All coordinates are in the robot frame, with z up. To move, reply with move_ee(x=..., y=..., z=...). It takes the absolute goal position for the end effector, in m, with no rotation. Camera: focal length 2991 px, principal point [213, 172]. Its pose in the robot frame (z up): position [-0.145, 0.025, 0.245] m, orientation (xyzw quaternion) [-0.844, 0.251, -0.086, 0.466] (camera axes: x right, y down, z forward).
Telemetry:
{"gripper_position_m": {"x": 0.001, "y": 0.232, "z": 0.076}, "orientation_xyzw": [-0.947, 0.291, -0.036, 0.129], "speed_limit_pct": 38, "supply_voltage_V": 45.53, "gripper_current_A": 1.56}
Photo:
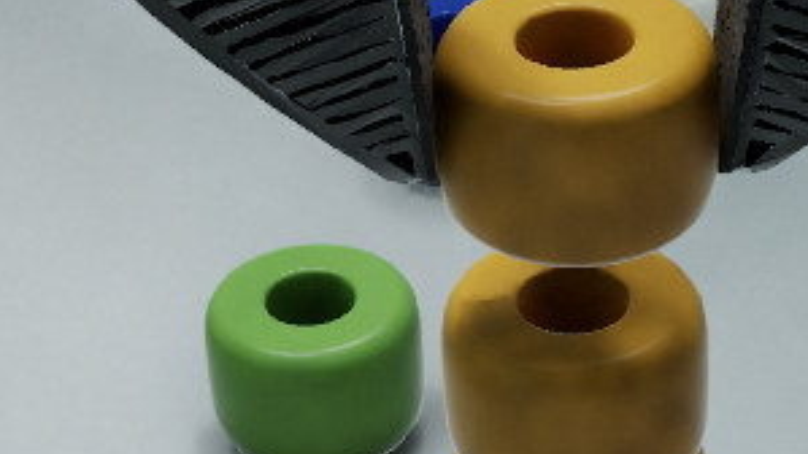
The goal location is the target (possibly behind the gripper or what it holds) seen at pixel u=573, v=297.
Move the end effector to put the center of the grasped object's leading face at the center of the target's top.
move_ee(x=0.002, y=0.234, z=0.062)
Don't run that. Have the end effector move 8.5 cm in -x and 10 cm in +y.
move_ee(x=-0.084, y=0.332, z=0.076)
